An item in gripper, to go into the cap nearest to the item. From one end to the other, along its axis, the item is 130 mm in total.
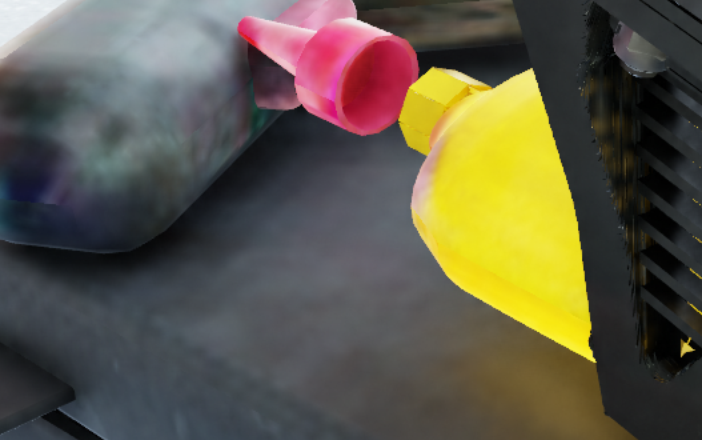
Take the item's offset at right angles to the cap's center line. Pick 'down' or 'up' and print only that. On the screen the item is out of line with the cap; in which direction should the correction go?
down
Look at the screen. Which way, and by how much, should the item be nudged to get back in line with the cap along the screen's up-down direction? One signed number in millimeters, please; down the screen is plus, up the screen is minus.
+1 mm
